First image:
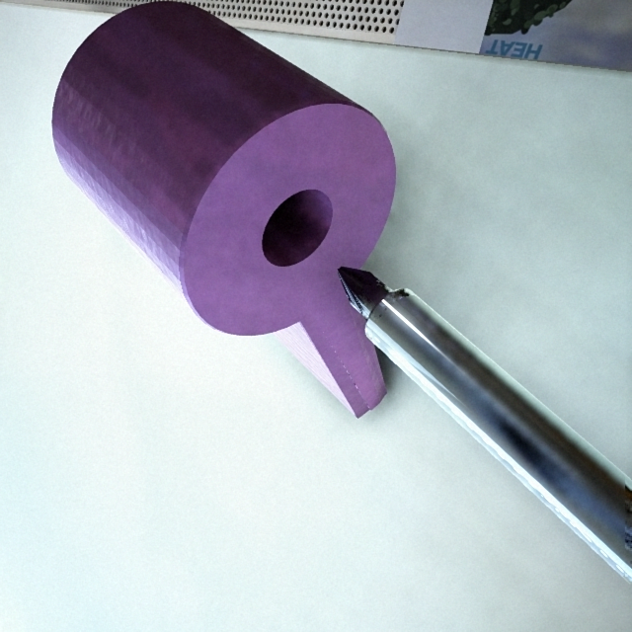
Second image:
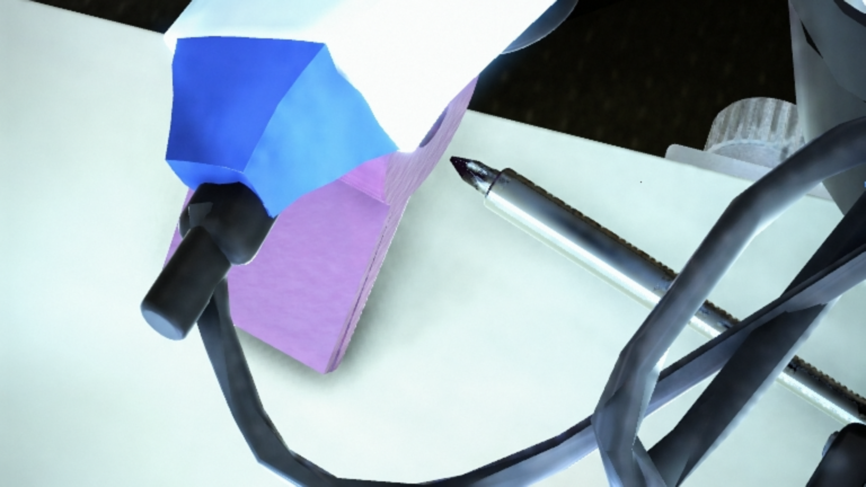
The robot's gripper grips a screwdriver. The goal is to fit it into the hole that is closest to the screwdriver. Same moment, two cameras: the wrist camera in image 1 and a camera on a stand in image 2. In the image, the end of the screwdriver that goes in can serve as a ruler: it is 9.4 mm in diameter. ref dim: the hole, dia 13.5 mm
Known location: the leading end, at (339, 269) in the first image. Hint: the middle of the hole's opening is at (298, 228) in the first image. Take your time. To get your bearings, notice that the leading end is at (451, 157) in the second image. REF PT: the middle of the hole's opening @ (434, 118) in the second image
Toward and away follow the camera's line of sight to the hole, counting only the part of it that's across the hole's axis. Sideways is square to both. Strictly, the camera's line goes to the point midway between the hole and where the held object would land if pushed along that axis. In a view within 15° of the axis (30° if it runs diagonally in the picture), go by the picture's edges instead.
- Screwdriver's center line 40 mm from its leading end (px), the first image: (536, 446)
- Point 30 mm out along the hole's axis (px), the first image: (435, 341)
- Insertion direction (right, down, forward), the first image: [-0.61, -0.56, 0.57]
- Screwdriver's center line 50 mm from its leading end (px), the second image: (656, 286)
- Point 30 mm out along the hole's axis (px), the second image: (562, 183)
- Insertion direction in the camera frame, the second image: [-0.86, -0.45, 0.24]
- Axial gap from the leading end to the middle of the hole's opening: 0.60 cm
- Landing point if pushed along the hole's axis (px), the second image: (426, 145)
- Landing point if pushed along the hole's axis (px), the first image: (316, 249)
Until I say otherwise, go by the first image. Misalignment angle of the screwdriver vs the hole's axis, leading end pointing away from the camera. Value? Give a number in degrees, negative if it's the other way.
-5
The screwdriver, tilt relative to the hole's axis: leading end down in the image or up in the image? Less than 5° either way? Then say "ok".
ok
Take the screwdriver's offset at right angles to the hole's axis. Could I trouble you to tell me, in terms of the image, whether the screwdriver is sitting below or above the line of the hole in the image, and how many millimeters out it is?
Below, 0.7 mm
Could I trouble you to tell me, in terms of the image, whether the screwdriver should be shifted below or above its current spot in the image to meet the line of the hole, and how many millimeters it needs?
Above, 0.7 mm
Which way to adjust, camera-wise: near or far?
Near.
